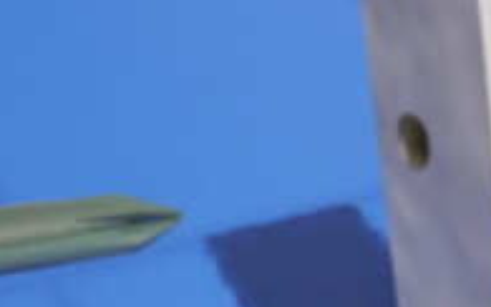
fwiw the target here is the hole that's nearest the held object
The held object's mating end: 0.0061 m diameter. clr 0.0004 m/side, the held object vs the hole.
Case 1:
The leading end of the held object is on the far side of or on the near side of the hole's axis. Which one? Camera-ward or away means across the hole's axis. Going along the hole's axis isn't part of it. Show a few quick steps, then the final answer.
Leading end at [179, 215], hole at [412, 142]
Gap along the axis ≈ 28.0 mm
Pushed straight in, it lands at [425, 163]
Its miss has a component of 8.0 px to the near side
Scale that way ≈ 4.52 px/mm
Offset = 8.0 / 4.52 = 1.8 mm
=> Near side
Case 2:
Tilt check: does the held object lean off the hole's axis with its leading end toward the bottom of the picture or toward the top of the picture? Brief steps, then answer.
Leading end at [179, 215]
10 mm back along its center line: [71, 231]
If it were straight, that would be at [70, 239]
The difference has a component of 7.4 px toward the top of the picture
At about 10.78 px/mm, that's 7.4 / 10.78 = 0.7 mm
Its tail end leans asin(0.7 / 10) = 4° that way, so its leading end points toward the bottom of the picture
=> Down
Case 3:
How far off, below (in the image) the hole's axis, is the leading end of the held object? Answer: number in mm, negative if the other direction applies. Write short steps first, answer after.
Leading end at [179, 215], hole at [412, 142]
Gap along the axis ≈ 28.0 mm
Pushed straight in, it lands at [425, 163]
Its miss has a component of 23.3 px toward the bottom of the picture
Scale that way ≈ 8.64 px/mm
Offset = 23.3 / 8.64 = 2.7 mm
=> 2.7
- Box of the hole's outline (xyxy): [396, 112, 429, 171]
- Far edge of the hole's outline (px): [397, 145]
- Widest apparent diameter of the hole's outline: 60 px
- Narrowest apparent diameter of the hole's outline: 31 px
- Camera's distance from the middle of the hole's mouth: 14.6 cm
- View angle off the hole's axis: 60 degrees
